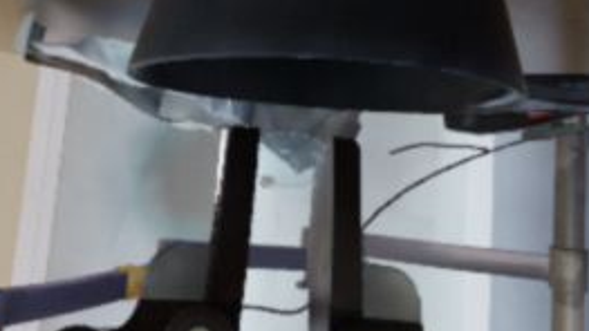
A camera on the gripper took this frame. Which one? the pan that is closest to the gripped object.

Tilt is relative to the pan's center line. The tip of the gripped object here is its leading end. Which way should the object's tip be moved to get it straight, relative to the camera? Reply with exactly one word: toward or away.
toward

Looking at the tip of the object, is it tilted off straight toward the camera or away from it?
Away

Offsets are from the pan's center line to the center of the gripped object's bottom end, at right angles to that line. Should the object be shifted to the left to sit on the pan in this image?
No

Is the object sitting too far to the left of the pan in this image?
Yes

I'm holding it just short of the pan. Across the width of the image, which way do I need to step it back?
To the right.
